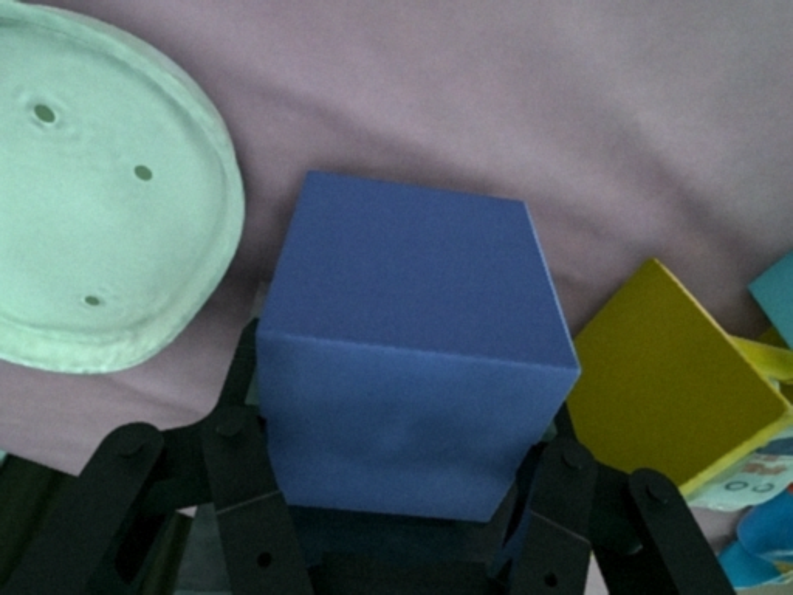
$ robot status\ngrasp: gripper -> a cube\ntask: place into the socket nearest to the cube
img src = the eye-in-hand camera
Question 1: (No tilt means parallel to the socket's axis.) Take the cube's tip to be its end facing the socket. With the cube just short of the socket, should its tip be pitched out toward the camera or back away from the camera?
Back away from the camera

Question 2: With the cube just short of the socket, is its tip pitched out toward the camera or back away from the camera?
Out toward the camera

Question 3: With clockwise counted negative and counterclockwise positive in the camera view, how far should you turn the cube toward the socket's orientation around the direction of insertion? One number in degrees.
+2°
